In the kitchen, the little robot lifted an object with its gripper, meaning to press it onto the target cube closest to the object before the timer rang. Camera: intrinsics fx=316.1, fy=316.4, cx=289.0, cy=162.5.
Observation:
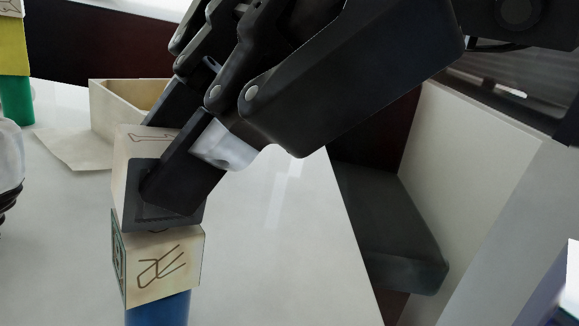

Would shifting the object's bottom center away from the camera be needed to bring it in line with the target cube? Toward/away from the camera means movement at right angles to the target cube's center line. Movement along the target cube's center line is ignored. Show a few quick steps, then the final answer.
Bottom at (155, 206), target cube at (157, 219)
Gap along the axis ≈ 3.6 mm
Pushed straight on, it lands at (155, 213)
Its miss has a component of 6.7 px away from the camera
Scale that way ≈ 1.41 px/mm
Offset = 6.7 / 1.41 = 4.8 mm
Final answer: no

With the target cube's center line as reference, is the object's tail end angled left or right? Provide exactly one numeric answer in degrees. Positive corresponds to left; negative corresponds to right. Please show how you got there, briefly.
Bottom at (155, 206)
30 mm back along its center line: (165, 142)
If it were straight, that would be at (157, 141)
The difference has a component of 8.3 px right
At about 2.8 px/mm, that's 8.3 / 2.8 = 3.0 mm
Its tail end leans asin(3.0 / 30) = 6° that way, so its bottom points left
Final answer: -6

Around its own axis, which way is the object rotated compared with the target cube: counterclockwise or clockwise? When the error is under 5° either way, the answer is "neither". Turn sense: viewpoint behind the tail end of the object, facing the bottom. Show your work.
Across its bottom, its midline runs from (115, 209) to (190, 203)
Matched to the target cube, that would run from (115, 210) to (190, 203)
So it's rolled about 2° clockwise
Final answer: neither
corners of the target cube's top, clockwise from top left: (110, 207), (182, 195), (206, 233), (124, 252)
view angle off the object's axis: 56°
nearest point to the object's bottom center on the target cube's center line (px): (157, 212)
